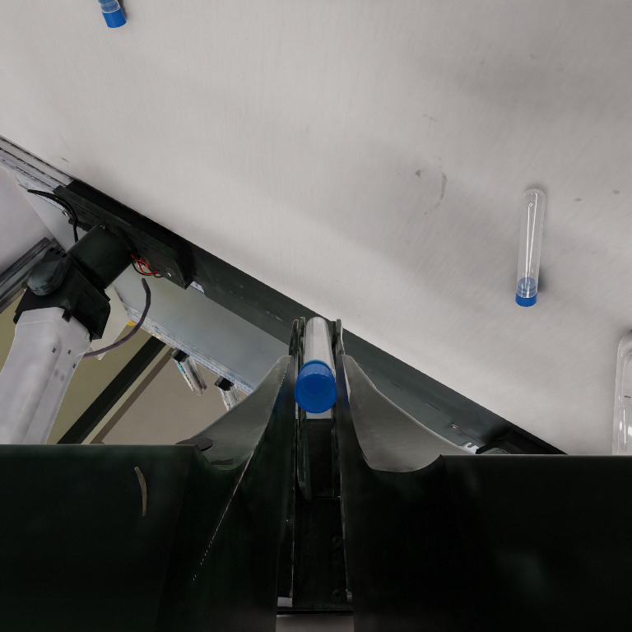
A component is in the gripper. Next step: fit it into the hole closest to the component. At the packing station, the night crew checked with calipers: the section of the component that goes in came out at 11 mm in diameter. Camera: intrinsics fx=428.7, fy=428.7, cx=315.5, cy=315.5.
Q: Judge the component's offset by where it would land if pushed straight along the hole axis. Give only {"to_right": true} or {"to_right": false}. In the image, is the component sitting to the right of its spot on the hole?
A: {"to_right": false}
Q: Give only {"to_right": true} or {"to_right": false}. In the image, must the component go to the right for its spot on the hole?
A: {"to_right": true}
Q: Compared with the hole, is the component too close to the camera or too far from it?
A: Too close
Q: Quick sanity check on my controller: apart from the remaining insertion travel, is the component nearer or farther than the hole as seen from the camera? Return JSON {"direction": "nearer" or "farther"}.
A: {"direction": "nearer"}
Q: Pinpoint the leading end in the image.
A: [315, 373]
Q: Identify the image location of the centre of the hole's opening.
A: [320, 378]
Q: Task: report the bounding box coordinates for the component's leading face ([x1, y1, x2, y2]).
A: [299, 358, 331, 388]
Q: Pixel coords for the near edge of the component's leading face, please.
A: [314, 358]
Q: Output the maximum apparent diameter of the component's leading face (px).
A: 33 px
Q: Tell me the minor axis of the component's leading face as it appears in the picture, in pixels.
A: 30 px
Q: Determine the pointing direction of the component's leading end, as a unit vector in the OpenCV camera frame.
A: [-0.01, -0.24, 0.97]
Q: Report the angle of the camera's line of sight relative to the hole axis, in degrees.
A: 22.0 deg
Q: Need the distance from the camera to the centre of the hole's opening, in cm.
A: 15.9 cm
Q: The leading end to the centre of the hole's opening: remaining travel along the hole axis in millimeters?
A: 11 mm
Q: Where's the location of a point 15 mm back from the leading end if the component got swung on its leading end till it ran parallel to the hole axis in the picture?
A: [316, 391]
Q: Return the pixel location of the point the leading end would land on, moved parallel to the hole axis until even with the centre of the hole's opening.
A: [315, 361]
